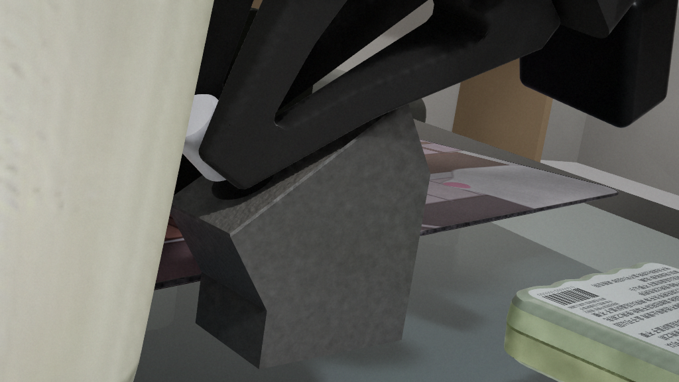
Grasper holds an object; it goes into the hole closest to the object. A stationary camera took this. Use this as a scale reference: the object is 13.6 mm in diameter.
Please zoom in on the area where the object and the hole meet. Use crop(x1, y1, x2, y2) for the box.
crop(130, 70, 350, 290)
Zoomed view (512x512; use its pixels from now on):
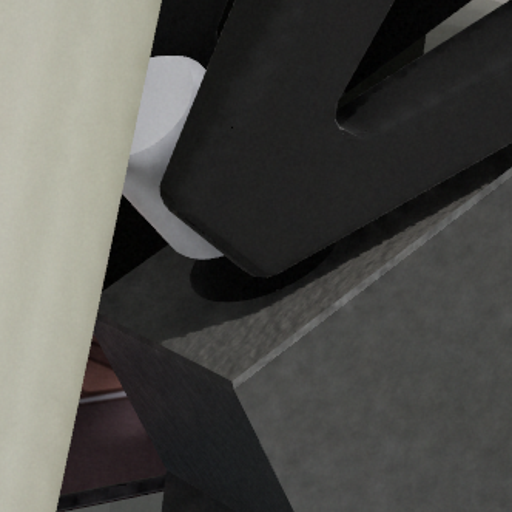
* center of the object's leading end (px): (225, 198)
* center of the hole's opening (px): (264, 252)
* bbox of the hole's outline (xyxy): [190, 206, 339, 302]
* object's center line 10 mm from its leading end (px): (166, 134)
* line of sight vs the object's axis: 49 degrees
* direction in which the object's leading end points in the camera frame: [0.42, 0.53, 0.74]
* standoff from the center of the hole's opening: 7.8 mm
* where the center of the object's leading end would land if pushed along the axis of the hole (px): (256, 265)
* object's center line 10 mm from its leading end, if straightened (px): (183, 107)
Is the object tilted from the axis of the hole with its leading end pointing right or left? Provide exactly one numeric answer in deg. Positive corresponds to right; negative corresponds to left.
13
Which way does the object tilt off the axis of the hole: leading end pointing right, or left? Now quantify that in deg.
right, 13 degrees
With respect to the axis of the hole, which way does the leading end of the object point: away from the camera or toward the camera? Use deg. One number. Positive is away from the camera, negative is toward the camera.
16
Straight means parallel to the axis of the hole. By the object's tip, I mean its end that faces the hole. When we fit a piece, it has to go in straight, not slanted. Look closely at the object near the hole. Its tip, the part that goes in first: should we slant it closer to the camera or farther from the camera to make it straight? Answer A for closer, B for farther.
A
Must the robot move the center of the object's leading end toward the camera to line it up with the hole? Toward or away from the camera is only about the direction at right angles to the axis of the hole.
no
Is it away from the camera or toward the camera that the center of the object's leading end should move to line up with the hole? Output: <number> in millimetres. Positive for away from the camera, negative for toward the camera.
1.6
